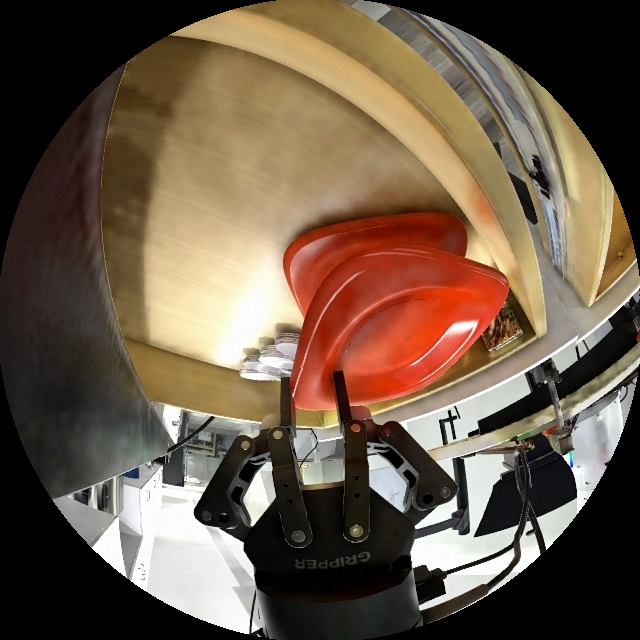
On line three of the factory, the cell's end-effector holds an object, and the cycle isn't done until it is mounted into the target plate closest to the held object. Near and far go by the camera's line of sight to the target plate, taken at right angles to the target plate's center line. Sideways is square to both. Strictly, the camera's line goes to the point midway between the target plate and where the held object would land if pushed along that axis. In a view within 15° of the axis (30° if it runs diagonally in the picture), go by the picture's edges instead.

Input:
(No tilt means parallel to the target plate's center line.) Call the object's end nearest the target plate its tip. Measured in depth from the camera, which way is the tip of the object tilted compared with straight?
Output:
Away from the camera

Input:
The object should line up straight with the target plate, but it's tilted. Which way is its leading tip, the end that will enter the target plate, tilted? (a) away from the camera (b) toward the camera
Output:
a

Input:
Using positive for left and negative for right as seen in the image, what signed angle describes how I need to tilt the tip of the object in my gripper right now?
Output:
-11.5°

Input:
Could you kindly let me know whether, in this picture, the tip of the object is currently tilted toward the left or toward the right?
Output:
The tip is tilted toward the left.

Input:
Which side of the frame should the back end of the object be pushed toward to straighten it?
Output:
Left

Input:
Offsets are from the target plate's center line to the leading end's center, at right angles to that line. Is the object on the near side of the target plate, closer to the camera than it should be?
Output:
Yes
